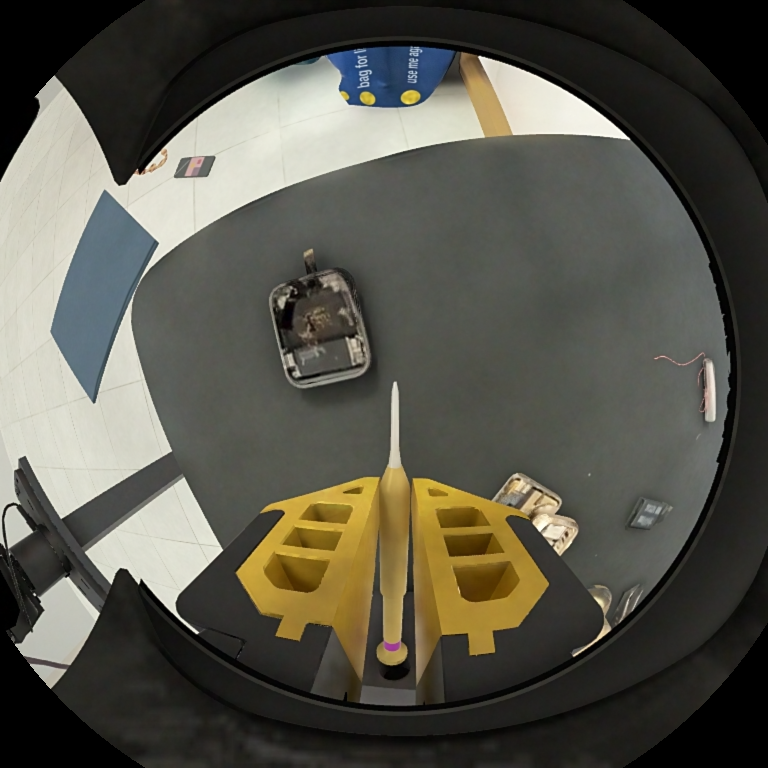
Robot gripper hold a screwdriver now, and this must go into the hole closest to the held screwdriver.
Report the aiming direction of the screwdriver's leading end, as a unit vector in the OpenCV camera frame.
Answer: [0.00, 0.99, 0.15]

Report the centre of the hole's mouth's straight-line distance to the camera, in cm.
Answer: 16.8 cm

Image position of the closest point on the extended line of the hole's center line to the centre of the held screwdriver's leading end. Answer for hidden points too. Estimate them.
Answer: (392, 661)

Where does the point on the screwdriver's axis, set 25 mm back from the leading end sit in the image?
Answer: (392, 626)

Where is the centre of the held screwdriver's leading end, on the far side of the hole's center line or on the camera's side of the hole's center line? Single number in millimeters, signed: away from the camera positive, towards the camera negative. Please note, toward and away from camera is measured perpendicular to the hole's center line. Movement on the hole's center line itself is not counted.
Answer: 3.8

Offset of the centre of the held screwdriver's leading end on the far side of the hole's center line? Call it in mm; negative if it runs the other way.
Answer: 3.8

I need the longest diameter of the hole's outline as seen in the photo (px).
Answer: 32

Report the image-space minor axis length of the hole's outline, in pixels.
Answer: 25

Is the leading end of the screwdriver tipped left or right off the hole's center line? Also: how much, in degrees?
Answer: 9 deg left

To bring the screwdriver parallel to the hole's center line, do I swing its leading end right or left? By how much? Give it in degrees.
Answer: 9 deg right

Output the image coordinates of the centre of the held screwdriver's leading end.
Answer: (391, 654)

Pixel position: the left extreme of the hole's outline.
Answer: (378, 671)

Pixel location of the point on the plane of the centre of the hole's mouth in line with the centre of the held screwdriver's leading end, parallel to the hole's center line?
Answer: (394, 661)
